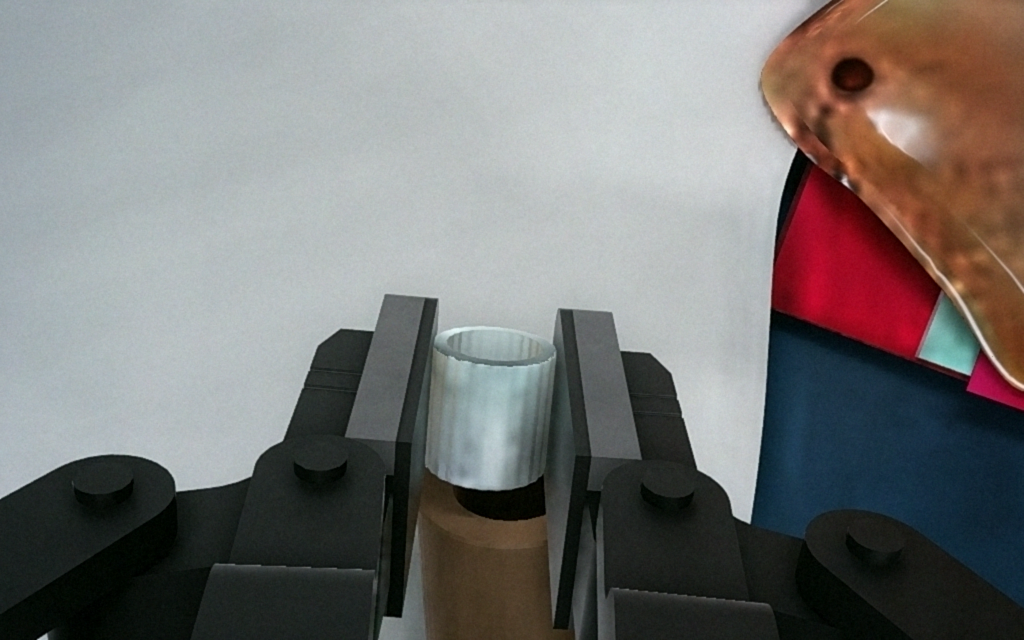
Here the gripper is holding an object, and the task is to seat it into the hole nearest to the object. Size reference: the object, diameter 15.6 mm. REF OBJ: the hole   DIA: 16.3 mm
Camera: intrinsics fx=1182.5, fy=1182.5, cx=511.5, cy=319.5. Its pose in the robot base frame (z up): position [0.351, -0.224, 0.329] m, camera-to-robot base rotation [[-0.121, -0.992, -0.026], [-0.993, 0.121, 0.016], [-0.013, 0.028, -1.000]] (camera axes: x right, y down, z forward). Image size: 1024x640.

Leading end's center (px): (484, 466)
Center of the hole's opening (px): (512, 485)
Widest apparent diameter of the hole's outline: 120 px
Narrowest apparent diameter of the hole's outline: 68 px
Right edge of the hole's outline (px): (572, 483)
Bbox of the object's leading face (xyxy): [423, 442, 545, 493]
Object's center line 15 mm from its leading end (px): (493, 356)
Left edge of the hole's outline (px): (452, 487)
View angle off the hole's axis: 56°
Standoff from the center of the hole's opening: 7.7 mm
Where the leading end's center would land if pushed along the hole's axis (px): (486, 516)
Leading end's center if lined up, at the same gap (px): (511, 437)
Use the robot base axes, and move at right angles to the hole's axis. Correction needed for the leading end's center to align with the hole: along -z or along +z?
-z
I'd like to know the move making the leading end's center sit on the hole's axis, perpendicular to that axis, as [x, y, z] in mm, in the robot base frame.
[2.5, -3.7, -6.3]
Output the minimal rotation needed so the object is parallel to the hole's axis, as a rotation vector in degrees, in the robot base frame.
[-4, -9, 6]
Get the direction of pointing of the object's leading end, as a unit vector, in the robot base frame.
[-0.94, 0.21, -0.26]
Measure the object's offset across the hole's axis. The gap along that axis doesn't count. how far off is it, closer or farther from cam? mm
closer, 6.9 mm
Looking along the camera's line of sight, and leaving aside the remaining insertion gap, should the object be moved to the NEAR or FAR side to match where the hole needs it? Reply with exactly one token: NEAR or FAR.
FAR
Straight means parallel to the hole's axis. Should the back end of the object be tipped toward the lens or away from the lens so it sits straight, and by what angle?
Toward the lens, 9°
